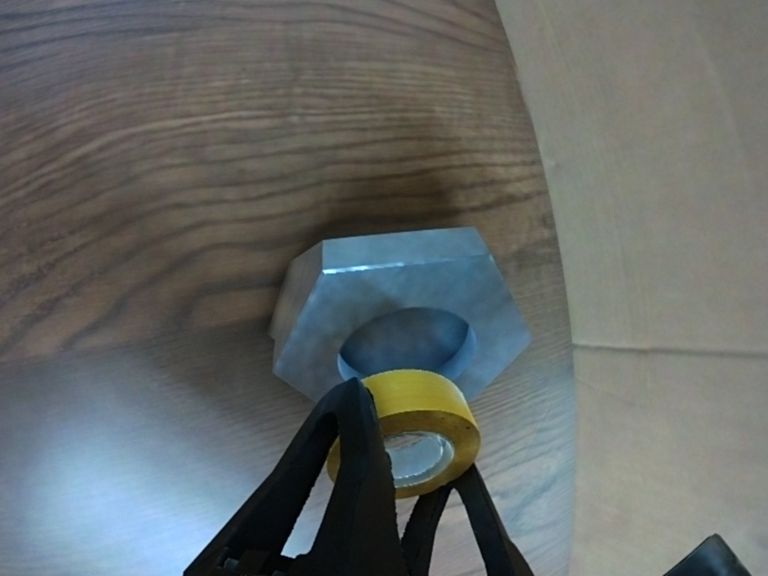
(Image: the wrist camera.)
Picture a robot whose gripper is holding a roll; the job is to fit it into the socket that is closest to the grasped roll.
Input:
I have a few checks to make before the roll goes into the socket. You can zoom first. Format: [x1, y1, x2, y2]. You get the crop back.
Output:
[200, 246, 530, 576]
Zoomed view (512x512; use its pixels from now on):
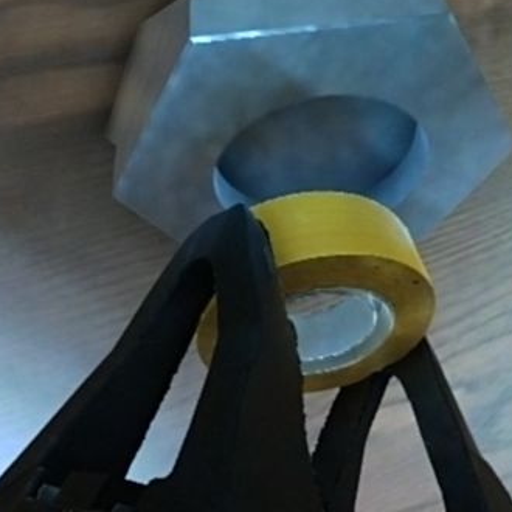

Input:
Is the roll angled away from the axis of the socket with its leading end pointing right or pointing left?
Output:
Left

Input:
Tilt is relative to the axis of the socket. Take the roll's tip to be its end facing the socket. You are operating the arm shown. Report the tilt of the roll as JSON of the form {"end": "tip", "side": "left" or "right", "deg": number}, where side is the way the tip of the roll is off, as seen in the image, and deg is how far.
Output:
{"end": "tip", "side": "left", "deg": 4}

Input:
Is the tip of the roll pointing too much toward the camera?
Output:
No

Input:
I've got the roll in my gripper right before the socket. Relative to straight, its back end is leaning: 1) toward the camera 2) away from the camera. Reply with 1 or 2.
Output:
1

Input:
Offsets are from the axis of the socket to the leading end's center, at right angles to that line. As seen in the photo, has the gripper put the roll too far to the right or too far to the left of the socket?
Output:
It has put it too far to the left.

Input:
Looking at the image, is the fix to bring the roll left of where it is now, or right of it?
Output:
The fix is to bring it right.

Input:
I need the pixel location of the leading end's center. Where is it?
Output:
(303, 273)

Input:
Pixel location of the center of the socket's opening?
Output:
(322, 175)

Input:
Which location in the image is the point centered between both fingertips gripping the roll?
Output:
(322, 280)

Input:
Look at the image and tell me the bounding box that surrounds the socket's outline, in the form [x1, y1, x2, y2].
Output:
[214, 94, 427, 236]

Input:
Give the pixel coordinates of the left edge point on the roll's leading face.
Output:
(194, 296)

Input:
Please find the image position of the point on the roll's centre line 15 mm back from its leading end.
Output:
(315, 321)

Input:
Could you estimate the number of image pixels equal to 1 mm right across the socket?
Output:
3.6

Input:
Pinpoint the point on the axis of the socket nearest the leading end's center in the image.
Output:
(342, 267)

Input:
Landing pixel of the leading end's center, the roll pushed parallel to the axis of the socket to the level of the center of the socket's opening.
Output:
(288, 180)
